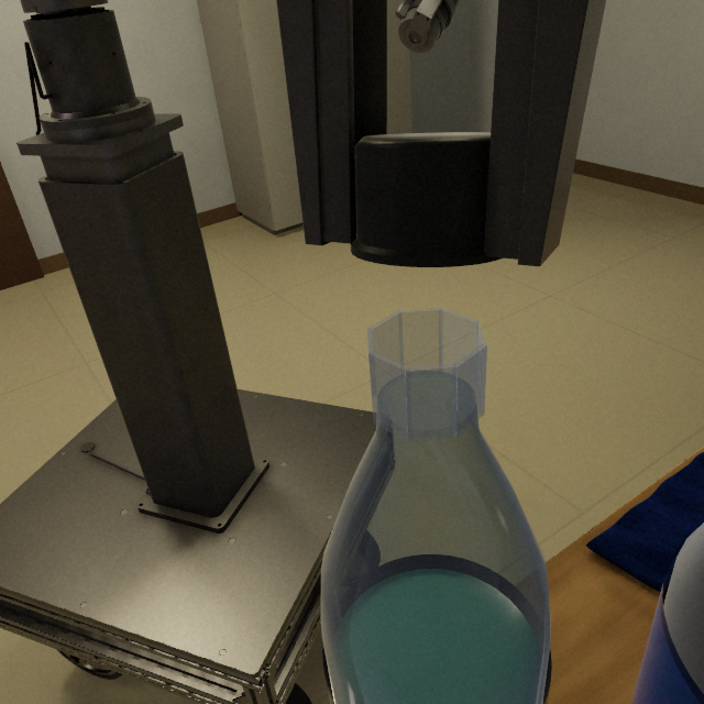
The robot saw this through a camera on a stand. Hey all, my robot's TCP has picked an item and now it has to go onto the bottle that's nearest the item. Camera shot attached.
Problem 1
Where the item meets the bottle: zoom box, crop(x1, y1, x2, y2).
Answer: crop(210, 40, 630, 460)
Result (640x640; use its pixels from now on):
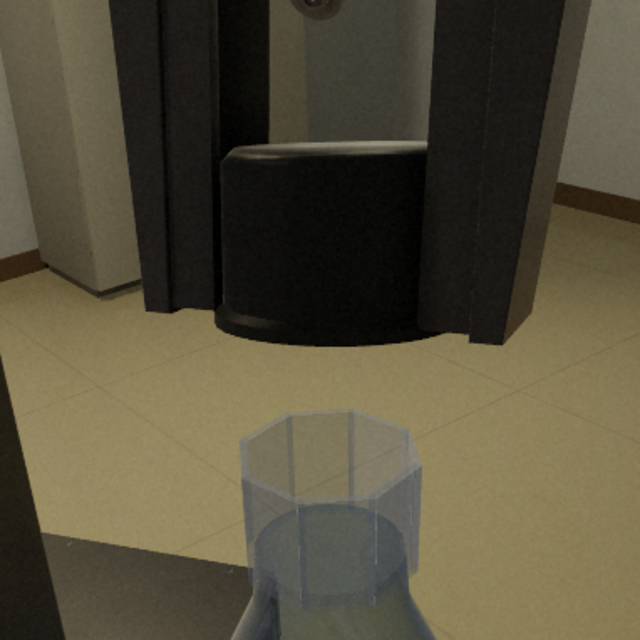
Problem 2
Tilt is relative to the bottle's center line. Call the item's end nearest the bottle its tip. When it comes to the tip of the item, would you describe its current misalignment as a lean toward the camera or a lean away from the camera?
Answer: Toward
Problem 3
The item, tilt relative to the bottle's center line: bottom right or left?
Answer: left
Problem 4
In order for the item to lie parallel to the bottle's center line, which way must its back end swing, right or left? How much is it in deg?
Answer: 3° left
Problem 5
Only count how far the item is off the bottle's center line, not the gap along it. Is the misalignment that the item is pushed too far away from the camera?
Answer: Yes
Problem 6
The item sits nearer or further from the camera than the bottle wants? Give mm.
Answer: Further, 4 mm.
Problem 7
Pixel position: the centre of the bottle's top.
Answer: [328, 451]
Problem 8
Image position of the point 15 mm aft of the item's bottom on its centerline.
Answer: [336, 221]
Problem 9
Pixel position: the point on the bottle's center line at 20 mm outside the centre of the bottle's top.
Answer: [324, 342]
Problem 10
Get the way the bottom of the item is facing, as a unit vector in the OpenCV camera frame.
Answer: [0.03, 0.94, 0.35]
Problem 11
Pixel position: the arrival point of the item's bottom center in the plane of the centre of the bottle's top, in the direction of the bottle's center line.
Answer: [337, 439]
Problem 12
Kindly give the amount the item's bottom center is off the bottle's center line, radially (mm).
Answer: 4
